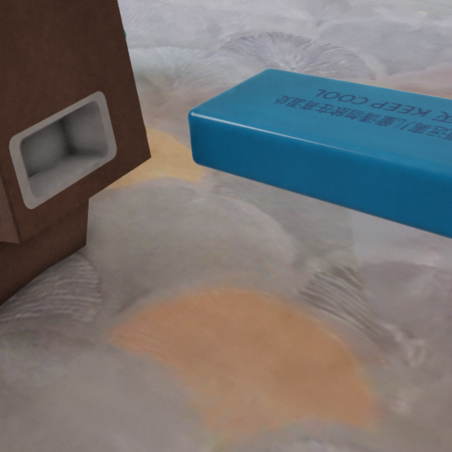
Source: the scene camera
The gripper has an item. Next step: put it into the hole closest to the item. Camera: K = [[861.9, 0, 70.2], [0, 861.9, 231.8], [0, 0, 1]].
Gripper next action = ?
Swing the item's tail end 11.1 degrees up in the image and 7.0 degrees away from the camera, pivoting on its leading end. Roll it 2.6 degrees clockwise, as seen from its tail end. Shift the item 6.4 mm down in the image and 10.2 mm toward the camera. Then slide it straight in.
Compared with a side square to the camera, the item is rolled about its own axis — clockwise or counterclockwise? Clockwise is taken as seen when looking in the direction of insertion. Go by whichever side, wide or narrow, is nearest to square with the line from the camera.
counterclockwise
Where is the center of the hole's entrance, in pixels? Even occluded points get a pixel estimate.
x=66, y=148
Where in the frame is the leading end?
x=229, y=114
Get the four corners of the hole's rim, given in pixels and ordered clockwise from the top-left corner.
x=17, y=141, x=97, y=98, x=110, y=154, x=34, y=201
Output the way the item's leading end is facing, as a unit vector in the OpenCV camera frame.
[-0.64, -0.28, 0.71]
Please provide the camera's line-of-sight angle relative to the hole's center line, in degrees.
47.7 degrees
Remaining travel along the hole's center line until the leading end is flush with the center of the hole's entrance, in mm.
31.1 mm
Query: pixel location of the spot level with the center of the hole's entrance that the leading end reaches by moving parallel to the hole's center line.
x=99, y=116
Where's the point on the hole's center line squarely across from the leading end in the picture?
x=197, y=150
